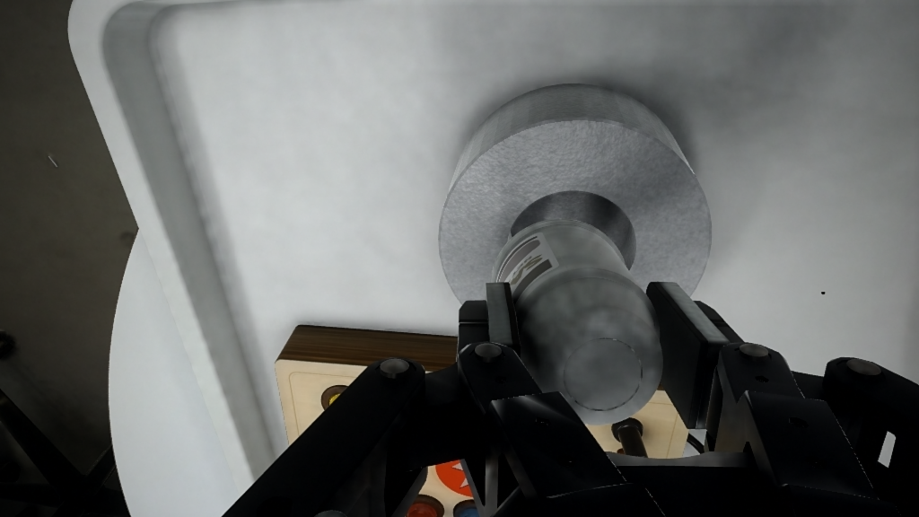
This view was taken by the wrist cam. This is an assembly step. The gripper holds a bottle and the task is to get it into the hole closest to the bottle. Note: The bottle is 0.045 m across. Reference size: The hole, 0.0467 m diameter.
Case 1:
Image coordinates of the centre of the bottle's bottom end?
(558, 285)
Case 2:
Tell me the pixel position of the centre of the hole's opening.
(570, 249)
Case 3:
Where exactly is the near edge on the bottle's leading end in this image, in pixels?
(551, 218)
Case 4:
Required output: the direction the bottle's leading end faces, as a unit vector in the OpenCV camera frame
[0.01, -0.24, 0.97]
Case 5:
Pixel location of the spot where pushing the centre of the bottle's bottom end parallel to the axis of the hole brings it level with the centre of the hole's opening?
(556, 246)
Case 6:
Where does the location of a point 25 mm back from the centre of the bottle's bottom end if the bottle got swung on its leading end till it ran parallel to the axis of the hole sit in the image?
(559, 330)
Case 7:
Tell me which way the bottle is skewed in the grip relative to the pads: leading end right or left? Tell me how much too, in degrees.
1° right
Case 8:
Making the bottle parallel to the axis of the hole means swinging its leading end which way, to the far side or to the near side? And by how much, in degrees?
15° to the near side
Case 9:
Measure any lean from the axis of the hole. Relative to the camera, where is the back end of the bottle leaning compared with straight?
Toward the camera
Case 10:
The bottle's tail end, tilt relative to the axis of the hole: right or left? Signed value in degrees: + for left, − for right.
-8
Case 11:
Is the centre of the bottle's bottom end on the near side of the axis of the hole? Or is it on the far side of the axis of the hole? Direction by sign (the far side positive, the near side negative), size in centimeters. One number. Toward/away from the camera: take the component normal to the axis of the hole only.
-0.16
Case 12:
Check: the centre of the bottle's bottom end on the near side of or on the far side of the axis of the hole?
Near side
